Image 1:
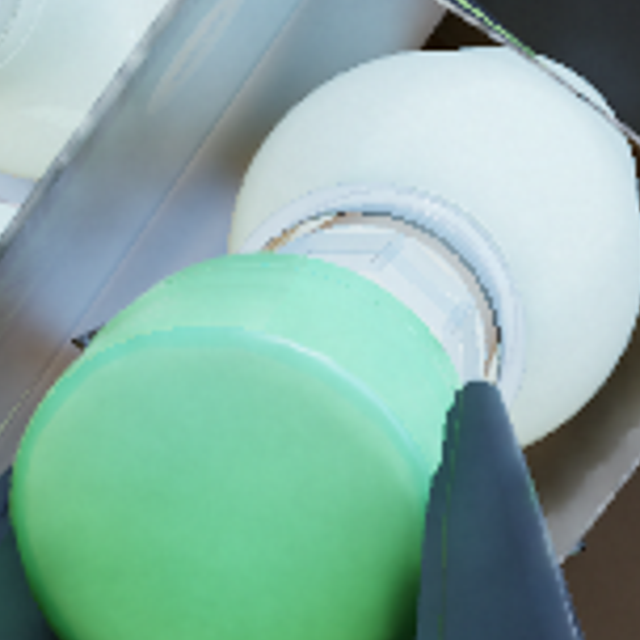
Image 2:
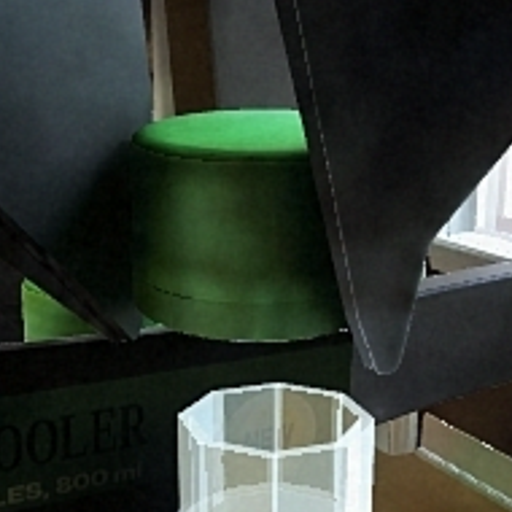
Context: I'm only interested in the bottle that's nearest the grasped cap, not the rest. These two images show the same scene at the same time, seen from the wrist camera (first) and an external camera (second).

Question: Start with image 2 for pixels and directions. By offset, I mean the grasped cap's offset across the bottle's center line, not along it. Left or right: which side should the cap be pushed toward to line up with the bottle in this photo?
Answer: right
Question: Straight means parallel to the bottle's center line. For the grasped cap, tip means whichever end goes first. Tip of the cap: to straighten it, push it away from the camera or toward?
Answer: Toward
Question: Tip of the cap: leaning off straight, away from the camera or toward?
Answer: Away
